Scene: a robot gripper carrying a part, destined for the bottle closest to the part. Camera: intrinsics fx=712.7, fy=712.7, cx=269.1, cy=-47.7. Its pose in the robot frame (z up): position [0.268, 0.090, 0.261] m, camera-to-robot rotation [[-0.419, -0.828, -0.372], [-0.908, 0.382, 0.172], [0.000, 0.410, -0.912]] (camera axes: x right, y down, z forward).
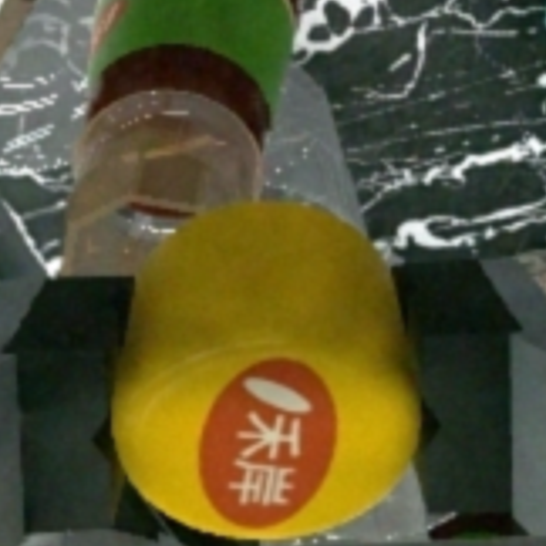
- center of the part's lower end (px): [265, 306]
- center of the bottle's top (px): [151, 265]
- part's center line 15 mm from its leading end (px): [267, 427]
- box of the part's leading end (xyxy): [133, 198, 394, 401]
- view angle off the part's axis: 46°
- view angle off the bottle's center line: 49°
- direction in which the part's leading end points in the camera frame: [-0.02, -0.34, 0.94]
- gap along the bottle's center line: 11 mm
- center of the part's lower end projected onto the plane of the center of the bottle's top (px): [265, 235]
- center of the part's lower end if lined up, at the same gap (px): [137, 338]
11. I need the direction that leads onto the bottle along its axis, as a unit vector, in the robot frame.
[0.00, 0.00, -1.00]
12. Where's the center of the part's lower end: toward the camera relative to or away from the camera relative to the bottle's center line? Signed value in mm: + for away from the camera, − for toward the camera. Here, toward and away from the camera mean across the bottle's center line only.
-7
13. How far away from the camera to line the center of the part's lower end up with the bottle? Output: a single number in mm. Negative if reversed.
+7
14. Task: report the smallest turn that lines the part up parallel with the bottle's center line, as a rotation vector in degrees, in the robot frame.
[-3, -4, 0]
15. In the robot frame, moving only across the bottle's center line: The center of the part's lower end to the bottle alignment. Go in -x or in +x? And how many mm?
+x, 2 mm
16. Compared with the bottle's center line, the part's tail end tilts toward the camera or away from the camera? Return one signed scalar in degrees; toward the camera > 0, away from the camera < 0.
+5
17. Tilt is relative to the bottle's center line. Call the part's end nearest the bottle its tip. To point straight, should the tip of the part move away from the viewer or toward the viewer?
toward
